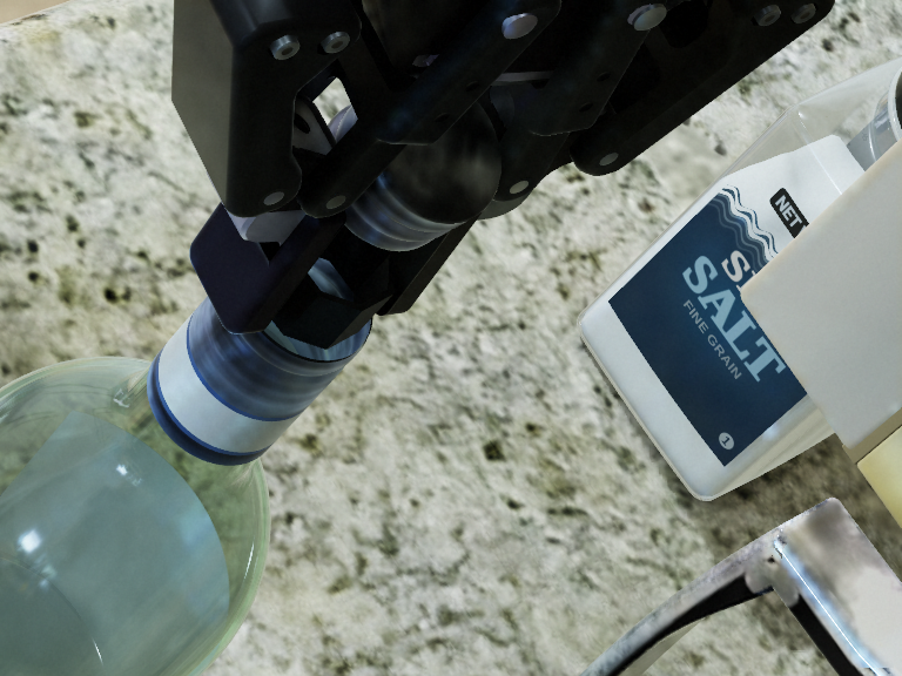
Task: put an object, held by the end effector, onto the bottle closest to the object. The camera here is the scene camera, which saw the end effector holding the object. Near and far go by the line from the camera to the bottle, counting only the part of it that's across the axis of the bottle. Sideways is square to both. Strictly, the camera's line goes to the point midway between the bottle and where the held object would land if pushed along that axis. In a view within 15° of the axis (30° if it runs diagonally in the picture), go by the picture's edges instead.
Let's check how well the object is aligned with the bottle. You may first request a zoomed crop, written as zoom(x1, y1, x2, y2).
zoom(170, 80, 550, 460)
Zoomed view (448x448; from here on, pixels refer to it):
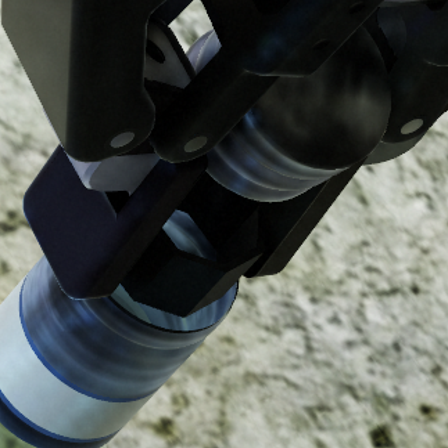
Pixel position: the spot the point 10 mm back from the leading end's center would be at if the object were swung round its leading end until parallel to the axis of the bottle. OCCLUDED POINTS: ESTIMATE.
(280, 81)
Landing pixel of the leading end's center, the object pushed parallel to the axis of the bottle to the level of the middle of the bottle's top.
(180, 194)
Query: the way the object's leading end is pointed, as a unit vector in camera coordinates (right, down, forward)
[-0.57, 0.29, 0.77]
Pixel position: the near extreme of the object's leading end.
(199, 168)
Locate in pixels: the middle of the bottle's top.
(204, 207)
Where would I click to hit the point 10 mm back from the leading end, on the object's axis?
(286, 94)
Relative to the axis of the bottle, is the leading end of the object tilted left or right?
left
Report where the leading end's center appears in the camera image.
(251, 114)
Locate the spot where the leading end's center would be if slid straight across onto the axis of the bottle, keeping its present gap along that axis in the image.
(275, 127)
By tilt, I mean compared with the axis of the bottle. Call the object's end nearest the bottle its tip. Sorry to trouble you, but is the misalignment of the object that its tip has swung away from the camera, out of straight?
Yes
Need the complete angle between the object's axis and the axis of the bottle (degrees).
13
